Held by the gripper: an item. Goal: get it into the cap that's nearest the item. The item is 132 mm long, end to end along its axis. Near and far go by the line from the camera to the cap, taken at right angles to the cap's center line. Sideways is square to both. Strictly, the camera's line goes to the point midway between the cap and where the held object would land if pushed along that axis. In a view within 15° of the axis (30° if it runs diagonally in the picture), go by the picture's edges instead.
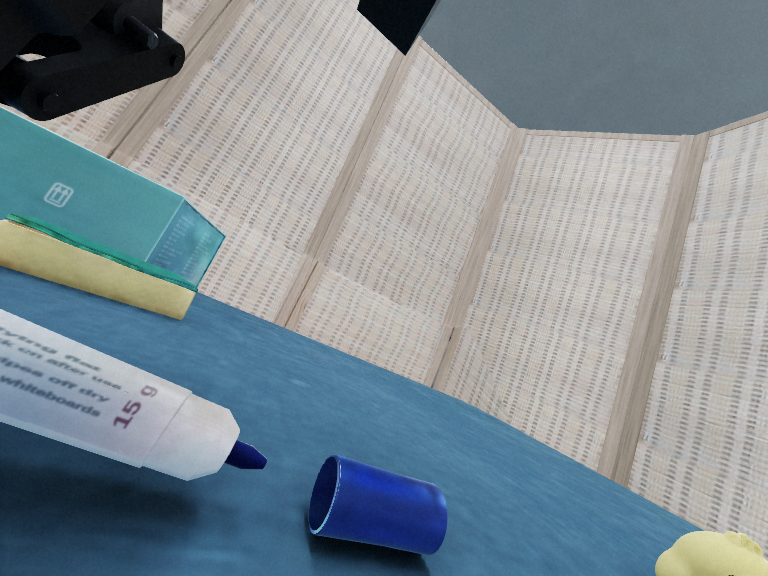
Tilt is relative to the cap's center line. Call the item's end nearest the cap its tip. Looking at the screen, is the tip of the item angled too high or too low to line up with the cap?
Too low
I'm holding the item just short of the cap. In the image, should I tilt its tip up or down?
Up
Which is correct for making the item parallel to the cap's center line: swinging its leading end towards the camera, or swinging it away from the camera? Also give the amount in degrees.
3° towards
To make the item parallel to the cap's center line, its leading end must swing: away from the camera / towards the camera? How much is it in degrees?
3° towards
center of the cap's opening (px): (323, 491)
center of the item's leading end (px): (264, 464)
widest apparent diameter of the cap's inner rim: 75 px
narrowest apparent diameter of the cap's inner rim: 21 px
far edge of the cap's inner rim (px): (313, 488)
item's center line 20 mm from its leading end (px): (168, 427)
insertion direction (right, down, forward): [0.85, 0.43, 0.31]
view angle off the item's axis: 77°
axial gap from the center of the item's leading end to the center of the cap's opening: 15 mm
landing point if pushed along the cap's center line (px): (327, 480)
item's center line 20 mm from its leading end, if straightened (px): (162, 437)
